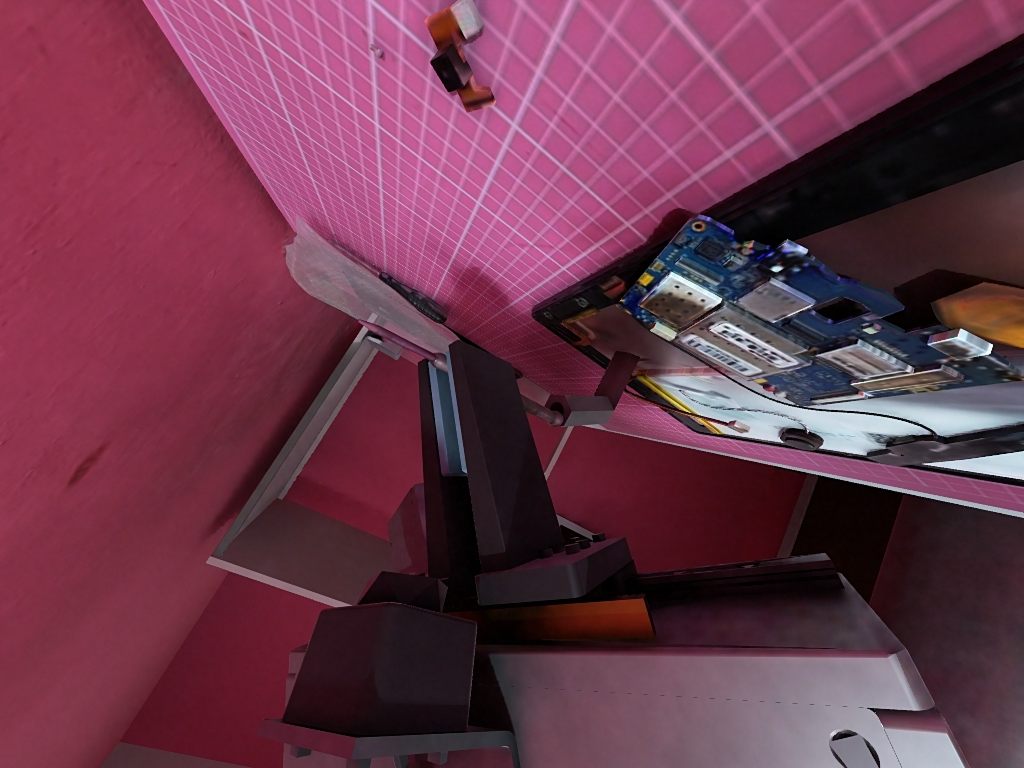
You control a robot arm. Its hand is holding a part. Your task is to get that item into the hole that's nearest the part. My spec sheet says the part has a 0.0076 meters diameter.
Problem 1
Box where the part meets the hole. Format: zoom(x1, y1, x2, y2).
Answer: zoom(500, 360, 600, 460)
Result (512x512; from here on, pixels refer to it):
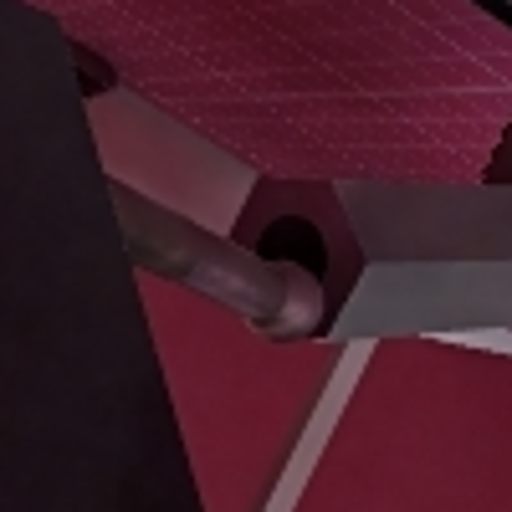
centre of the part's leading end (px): (292, 306)
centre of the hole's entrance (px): (291, 257)
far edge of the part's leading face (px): (257, 306)
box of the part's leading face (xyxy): [257, 268, 327, 344]
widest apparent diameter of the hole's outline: 87 px
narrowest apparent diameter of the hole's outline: 70 px
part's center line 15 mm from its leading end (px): (214, 267)
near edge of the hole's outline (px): (327, 255)
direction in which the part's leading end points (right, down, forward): [0.57, 0.31, 0.76]
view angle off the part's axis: 31 degrees
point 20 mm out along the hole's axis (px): (162, 260)
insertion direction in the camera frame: [0.68, 0.04, 0.73]
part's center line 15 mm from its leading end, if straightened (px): (195, 311)
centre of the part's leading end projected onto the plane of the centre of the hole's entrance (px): (308, 305)
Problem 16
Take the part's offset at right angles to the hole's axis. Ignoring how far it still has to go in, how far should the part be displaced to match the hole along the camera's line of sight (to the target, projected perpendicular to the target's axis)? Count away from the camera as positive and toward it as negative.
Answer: +1.8 mm
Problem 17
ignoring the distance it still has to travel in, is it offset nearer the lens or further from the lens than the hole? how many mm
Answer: nearer the lens, 1.8 mm
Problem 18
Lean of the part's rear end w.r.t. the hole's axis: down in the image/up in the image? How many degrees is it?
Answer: up, 15 degrees
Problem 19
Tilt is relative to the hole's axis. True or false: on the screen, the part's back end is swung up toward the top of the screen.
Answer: True
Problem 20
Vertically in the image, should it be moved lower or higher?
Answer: Higher
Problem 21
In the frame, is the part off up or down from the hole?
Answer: down
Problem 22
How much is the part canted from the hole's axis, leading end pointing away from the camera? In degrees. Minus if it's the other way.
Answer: 8
